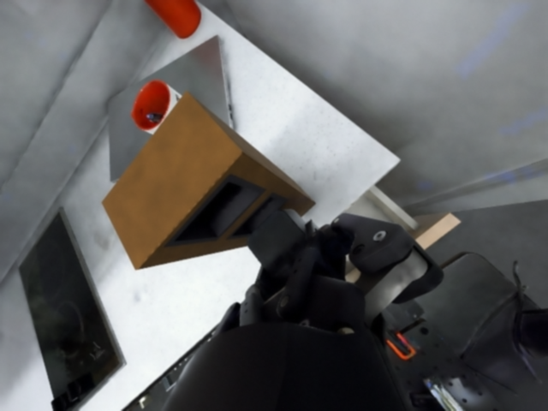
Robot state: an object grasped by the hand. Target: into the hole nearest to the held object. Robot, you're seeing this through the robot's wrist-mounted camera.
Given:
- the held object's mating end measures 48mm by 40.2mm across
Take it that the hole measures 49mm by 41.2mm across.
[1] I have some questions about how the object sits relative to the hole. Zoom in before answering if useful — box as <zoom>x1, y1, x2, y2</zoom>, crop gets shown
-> <zoom>200, 160, 310, 270</zoom>
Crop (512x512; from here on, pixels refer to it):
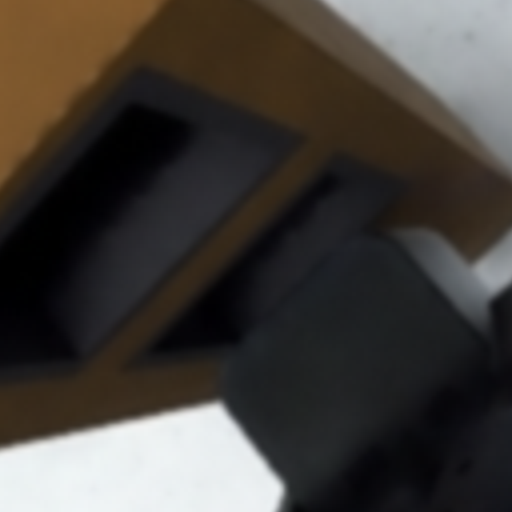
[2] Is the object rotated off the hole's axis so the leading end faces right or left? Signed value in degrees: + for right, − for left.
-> 0
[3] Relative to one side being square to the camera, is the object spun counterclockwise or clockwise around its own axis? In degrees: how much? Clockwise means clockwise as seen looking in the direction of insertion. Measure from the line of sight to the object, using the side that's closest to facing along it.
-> 18° counterclockwise
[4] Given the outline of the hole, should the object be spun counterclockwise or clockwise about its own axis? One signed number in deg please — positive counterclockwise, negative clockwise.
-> -2
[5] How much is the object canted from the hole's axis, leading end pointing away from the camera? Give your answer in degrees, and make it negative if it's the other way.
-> -4
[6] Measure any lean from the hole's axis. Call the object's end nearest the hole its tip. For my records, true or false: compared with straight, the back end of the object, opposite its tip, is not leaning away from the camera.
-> False
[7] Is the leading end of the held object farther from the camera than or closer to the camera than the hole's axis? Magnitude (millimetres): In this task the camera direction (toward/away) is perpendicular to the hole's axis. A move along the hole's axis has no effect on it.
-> Unclear from this view: probably between 0.0 mm and 11.0 mm farther. I'd look again from closer, or from another side.
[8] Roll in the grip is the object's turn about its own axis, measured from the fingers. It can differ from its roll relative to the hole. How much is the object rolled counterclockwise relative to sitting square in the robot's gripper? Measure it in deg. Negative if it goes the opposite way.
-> 0
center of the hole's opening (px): [279, 269]
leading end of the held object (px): [319, 288]
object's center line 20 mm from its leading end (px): [380, 362]
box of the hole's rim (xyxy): [145, 171, 394, 353]
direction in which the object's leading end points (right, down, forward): [-0.64, -0.74, 0.23]
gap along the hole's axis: 6.5 mm
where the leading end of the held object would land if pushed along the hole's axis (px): [300, 266]
